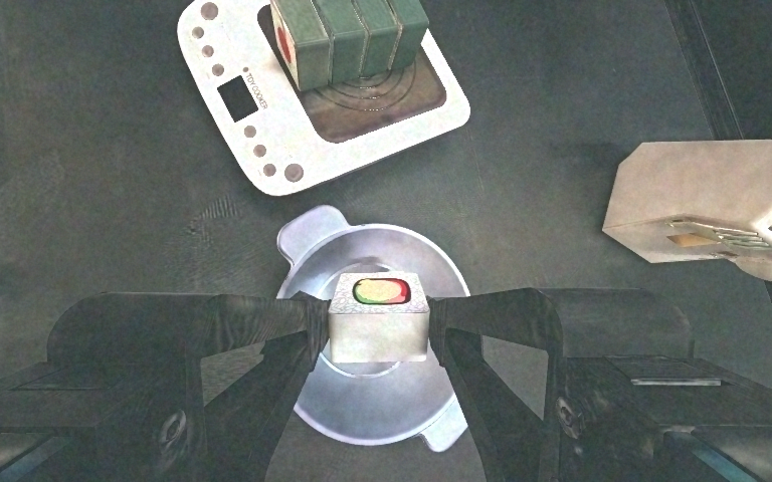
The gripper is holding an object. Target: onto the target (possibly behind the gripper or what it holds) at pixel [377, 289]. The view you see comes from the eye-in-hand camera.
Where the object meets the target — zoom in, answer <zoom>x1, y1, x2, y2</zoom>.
<zoom>240, 190, 440, 390</zoom>
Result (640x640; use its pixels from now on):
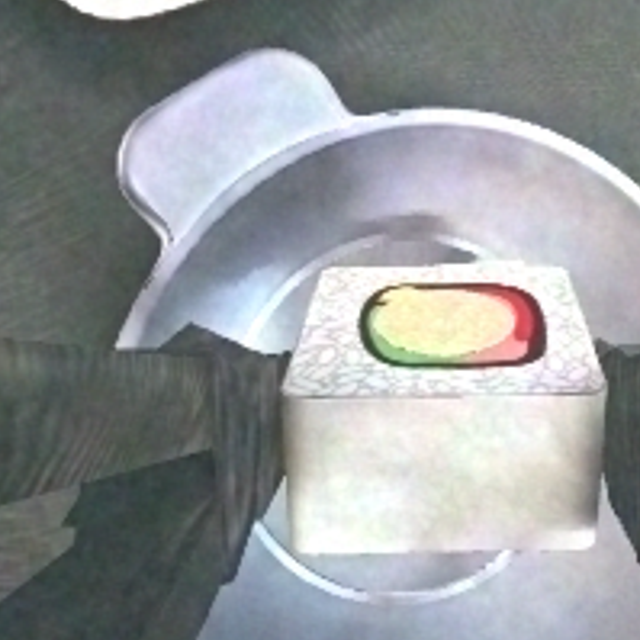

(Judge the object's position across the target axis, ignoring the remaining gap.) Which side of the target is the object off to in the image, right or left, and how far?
Left, 1.3 mm

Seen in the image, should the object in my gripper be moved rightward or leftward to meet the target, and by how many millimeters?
Rightward, 1.3 mm

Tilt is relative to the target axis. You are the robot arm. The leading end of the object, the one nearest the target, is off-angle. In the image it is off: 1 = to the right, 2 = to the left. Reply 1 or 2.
1

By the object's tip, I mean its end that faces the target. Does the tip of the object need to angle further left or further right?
Further left

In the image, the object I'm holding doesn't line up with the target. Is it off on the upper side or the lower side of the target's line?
lower

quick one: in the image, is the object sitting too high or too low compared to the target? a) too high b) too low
b

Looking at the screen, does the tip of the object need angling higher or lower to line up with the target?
Lower
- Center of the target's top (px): (438, 320)
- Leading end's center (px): (444, 334)
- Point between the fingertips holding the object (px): (444, 387)
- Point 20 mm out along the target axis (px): (463, 322)
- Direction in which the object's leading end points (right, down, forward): [-0.03, -0.28, 0.96]

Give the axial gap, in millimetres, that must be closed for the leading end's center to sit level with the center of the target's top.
Can't tell exactly from nearly end-on: about 4 to 21 mm. A side view would help.
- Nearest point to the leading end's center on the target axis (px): (452, 321)
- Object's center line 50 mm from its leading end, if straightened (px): (536, 350)
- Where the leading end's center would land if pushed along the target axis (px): (431, 332)
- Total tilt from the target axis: 28°
